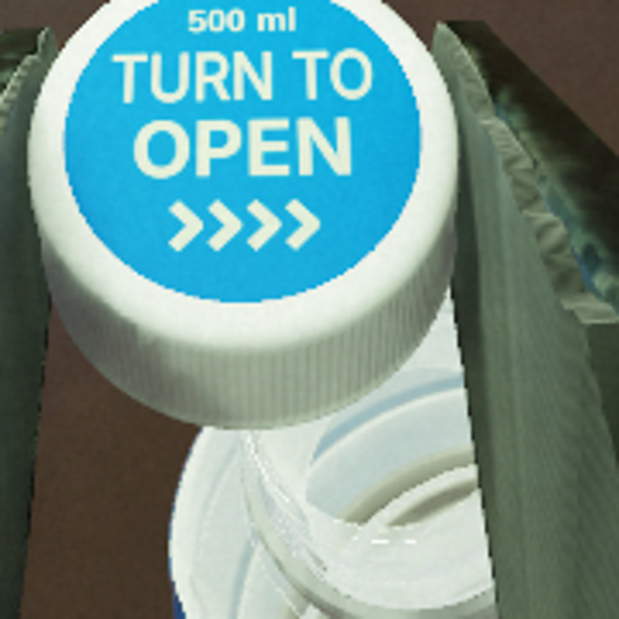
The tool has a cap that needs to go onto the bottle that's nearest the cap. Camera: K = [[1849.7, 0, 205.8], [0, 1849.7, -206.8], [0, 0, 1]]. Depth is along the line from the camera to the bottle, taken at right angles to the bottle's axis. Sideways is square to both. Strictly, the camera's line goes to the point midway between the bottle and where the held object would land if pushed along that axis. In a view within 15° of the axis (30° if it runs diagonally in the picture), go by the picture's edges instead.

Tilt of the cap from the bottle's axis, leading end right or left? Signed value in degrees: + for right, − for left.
-10
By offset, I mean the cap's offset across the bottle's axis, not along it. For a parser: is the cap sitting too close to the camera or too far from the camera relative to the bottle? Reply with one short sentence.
It is too far from the camera.
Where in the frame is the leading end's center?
(248, 226)
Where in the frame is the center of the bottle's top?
(384, 388)
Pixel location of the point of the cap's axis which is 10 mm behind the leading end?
(244, 164)
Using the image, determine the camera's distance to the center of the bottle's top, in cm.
15.9 cm
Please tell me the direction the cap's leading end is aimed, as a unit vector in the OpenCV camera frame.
[0.05, 0.62, 0.78]
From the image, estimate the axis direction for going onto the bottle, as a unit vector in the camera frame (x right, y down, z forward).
[0.23, 0.60, 0.76]
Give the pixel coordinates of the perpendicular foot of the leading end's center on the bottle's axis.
(338, 285)
